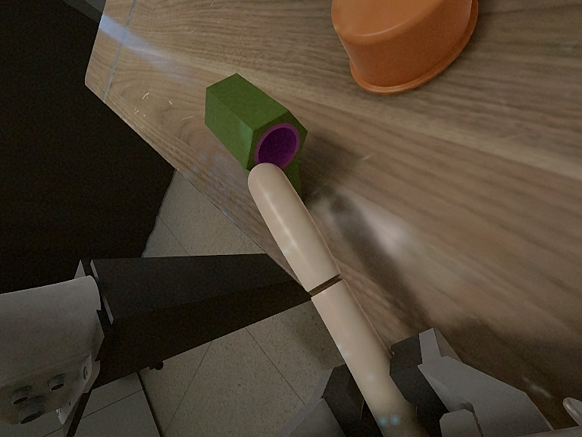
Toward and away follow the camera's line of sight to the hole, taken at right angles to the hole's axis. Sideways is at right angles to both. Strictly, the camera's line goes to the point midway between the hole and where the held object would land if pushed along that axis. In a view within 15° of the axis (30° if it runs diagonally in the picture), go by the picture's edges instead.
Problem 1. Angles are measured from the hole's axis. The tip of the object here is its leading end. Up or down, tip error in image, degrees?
Up 12.4°
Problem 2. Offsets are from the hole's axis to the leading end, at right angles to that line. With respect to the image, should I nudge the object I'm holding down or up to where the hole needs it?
up
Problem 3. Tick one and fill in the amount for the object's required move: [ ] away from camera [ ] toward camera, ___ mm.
Away from camera, 3.2 mm
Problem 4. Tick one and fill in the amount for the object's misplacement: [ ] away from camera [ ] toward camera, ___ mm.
Toward camera, 3.2 mm
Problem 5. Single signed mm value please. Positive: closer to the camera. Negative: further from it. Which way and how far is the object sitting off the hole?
3.2
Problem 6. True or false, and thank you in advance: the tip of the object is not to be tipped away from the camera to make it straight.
False
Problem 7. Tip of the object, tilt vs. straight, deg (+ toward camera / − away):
7.2°
